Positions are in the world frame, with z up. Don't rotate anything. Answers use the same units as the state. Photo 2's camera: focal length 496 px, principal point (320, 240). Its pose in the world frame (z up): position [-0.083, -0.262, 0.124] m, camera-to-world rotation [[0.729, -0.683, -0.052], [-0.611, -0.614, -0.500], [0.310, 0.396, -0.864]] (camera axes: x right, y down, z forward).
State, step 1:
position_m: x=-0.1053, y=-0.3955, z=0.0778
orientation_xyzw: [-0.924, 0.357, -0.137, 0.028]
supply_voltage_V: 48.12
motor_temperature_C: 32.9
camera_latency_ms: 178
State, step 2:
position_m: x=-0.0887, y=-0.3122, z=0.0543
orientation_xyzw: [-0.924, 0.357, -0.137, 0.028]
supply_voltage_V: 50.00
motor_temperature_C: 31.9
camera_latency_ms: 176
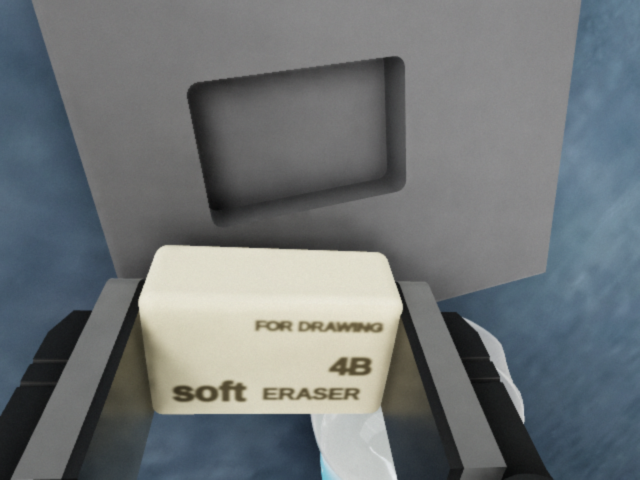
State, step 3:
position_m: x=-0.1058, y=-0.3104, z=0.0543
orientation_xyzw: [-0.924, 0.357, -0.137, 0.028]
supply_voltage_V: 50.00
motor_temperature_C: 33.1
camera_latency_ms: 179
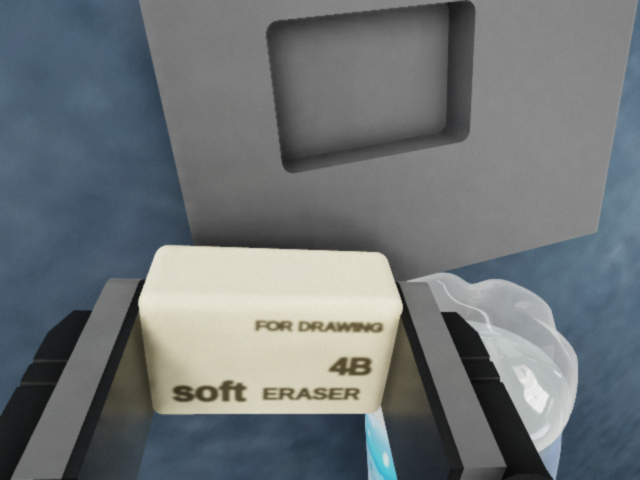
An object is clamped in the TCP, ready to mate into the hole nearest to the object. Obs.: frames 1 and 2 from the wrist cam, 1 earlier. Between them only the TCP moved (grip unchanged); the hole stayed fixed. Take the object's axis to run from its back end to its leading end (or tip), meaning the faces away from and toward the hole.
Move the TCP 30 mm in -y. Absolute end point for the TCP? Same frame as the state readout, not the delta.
x=-0.1058, y=-0.3404, z=0.0543
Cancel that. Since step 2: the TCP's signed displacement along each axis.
x=-0.0171, y=0.0018, z=0.0000
